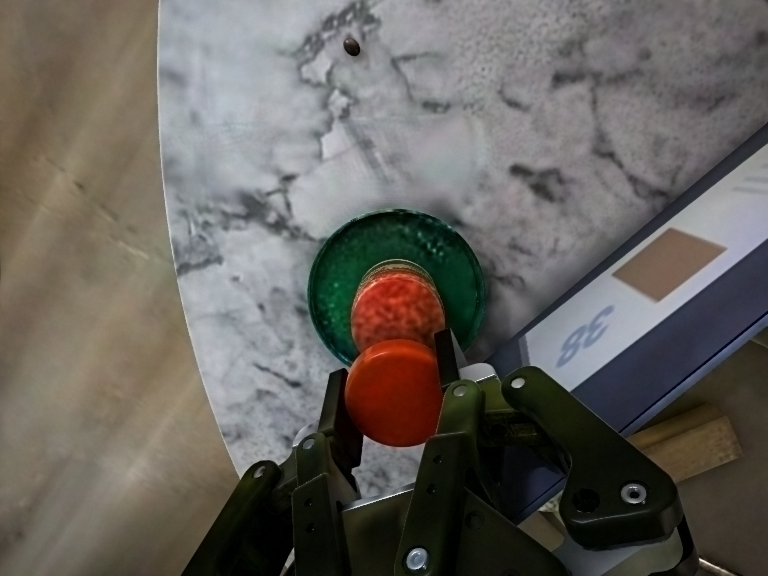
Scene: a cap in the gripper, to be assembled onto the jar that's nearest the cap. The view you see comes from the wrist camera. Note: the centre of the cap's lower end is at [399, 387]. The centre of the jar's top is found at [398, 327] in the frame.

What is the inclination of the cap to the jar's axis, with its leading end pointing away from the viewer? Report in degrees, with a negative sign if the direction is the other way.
-7
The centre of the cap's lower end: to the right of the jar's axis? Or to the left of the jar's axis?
Right
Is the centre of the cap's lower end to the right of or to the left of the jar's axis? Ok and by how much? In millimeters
Right, 2 mm
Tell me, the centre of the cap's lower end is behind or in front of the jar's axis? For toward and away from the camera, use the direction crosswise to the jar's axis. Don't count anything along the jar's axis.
Behind
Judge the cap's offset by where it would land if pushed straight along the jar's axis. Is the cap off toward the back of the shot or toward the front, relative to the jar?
Toward the back
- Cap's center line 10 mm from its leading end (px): [398, 401]
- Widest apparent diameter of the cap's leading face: 107 px
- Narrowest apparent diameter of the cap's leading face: 94 px
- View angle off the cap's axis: 31°
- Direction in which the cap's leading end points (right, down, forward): [0.07, -0.33, 0.94]
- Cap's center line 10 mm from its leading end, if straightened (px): [399, 399]
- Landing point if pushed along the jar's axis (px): [400, 375]
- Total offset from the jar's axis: 21 mm
